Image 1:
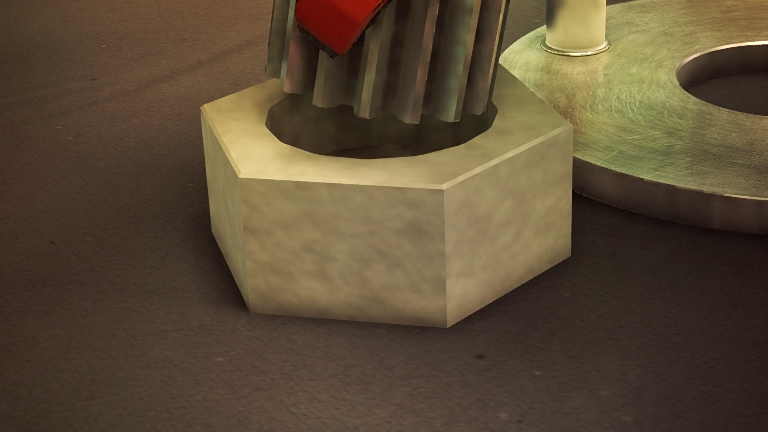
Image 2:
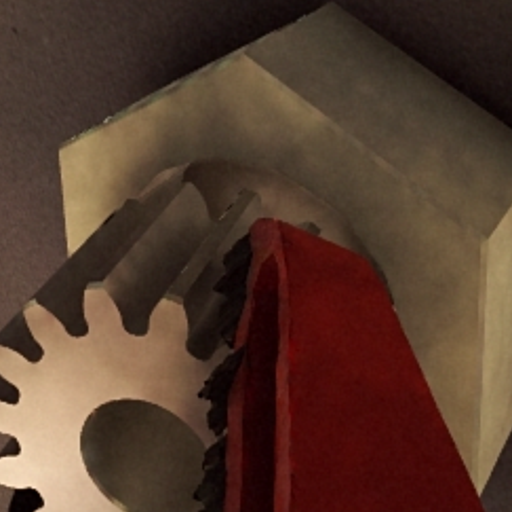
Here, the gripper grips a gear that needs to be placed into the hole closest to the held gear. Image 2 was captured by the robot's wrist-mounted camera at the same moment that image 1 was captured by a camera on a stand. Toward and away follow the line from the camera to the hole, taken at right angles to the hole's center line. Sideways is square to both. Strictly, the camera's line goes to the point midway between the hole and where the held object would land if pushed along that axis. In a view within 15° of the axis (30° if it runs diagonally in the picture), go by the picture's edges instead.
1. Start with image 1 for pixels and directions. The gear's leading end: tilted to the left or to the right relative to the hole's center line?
left
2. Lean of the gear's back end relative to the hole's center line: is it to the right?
yes
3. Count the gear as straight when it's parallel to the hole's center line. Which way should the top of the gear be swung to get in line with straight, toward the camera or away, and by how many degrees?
Toward the camera, 2.6°
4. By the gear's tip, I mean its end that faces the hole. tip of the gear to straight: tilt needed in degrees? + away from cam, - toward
+2.6°
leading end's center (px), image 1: x=378, y=84
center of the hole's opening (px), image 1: x=381, y=113
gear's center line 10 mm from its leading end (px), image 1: x=386, y=32
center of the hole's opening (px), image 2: x=248, y=311
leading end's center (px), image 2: x=224, y=332
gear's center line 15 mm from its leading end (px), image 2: x=181, y=403
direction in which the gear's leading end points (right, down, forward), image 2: [0.36, -0.30, 0.88]
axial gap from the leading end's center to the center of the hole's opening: 5.8 mm
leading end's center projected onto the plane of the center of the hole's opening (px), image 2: x=246, y=310
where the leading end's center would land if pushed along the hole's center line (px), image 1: x=379, y=113
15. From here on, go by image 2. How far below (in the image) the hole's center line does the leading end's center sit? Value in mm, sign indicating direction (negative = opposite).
-0.3
